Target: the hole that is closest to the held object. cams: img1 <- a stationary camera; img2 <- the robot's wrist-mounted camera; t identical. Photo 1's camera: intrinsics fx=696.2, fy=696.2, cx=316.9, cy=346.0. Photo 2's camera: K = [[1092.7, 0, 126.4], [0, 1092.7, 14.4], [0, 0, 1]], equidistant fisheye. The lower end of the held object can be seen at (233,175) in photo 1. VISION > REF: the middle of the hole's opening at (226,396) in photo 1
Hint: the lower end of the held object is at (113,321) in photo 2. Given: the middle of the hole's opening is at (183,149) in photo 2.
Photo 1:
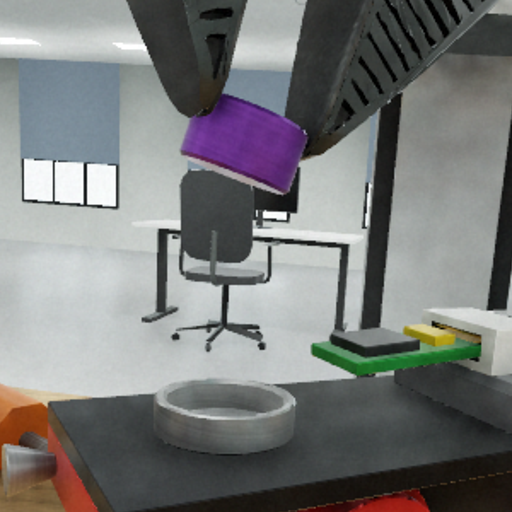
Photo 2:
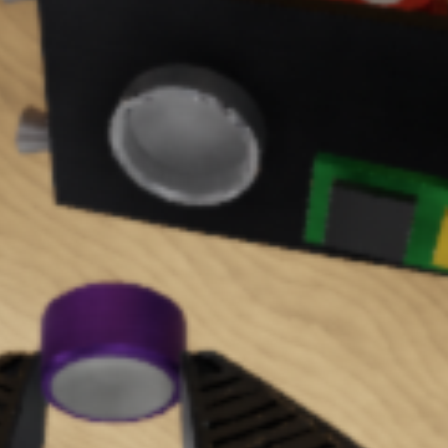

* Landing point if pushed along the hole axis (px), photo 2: (185,140)
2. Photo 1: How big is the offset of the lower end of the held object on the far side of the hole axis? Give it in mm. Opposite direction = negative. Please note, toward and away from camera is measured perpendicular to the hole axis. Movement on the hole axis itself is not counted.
+2
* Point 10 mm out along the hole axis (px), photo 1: (228,336)
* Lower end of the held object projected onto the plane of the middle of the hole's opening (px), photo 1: (223,392)
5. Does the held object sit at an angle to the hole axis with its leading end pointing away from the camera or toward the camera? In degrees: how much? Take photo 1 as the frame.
Toward, 3°
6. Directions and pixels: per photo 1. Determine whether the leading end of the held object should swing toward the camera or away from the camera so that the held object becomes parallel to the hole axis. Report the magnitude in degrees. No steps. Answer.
Away, 3°
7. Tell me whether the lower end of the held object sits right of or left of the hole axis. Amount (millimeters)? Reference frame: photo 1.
0 mm
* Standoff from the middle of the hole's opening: 35 mm
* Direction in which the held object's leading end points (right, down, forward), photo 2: [0.01, -0.63, 0.77]
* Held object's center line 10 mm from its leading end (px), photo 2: (112,389)
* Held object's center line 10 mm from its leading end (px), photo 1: (254,113)
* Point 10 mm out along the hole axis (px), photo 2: (165,195)
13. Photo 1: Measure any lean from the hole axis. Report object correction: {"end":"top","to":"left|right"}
{"end":"top","to":"left"}
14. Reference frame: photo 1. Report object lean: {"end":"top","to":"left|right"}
{"end":"top","to":"right"}
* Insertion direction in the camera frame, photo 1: [-0.07, 0.97, 0.21]
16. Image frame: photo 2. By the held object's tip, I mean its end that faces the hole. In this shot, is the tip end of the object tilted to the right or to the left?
It's tilted to the left.
